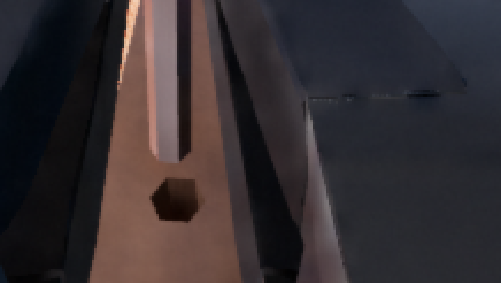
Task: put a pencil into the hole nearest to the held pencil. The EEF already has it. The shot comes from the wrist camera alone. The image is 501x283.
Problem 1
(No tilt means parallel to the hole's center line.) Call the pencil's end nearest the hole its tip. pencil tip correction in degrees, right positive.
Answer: 5
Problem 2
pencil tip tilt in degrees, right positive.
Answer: -5
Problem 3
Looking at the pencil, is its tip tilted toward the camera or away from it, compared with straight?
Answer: toward
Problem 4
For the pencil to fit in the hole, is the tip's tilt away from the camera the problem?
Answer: No
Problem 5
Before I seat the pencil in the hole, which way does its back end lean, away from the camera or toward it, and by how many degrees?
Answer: Away from the camera, by 6 degrees.
